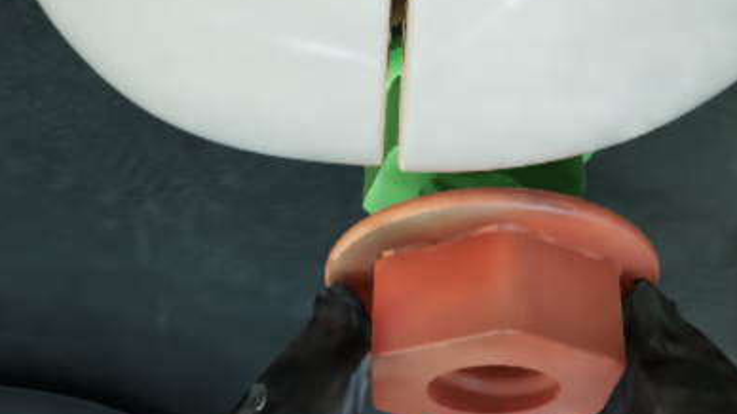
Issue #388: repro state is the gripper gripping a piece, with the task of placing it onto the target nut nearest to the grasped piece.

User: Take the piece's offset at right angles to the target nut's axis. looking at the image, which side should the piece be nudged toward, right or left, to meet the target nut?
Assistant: left

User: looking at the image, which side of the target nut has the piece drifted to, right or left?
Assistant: right

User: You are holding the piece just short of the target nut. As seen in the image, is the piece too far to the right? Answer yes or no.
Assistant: Yes

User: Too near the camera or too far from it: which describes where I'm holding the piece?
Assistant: Too near the camera.

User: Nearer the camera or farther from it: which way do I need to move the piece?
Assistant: Farther from it.
